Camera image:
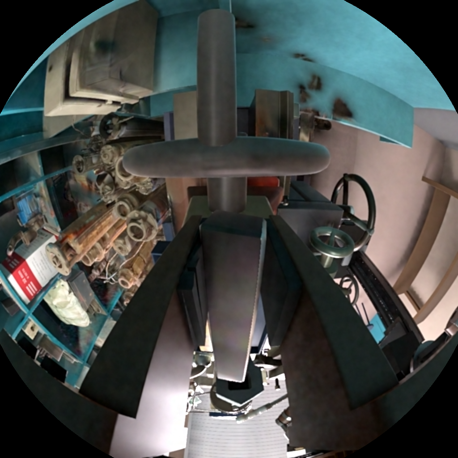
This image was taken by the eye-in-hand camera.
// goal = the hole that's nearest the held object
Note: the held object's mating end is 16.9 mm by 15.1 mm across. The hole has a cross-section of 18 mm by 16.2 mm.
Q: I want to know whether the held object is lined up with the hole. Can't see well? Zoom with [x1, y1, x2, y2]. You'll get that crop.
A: [180, 290, 290, 400]
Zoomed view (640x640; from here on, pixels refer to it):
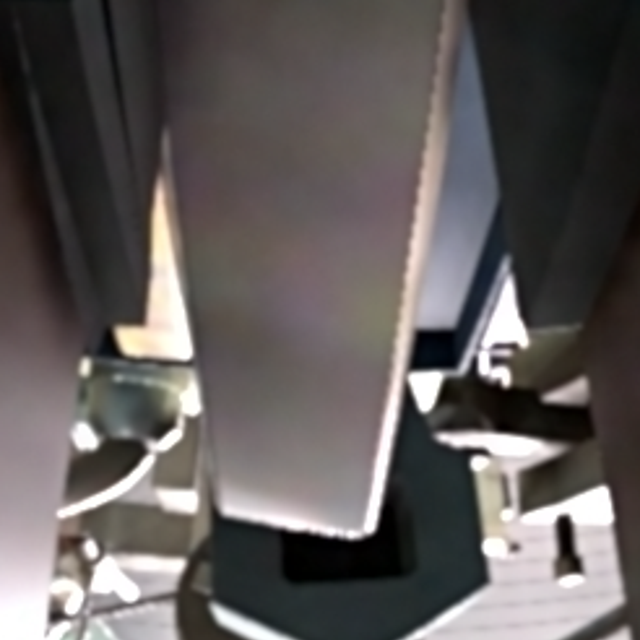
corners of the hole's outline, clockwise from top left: [277, 480], [408, 472], [419, 575], [282, 584]
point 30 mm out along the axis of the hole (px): [360, 478]
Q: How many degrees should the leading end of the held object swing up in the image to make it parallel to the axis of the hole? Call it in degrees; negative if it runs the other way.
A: 7
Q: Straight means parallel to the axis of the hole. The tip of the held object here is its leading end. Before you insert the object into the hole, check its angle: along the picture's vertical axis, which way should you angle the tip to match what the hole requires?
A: Up
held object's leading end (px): [304, 471]
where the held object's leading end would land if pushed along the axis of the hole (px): [300, 529]
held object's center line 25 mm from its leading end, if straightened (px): [309, 403]
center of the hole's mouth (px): [347, 528]
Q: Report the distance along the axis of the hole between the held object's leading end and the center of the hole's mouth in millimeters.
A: Can't tell exactly when looking along the axis: about 31 to 48 mm. A side view would settle it.
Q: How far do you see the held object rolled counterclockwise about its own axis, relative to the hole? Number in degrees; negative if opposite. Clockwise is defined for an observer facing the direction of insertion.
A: -14
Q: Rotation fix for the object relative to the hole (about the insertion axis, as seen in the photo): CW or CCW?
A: CCW
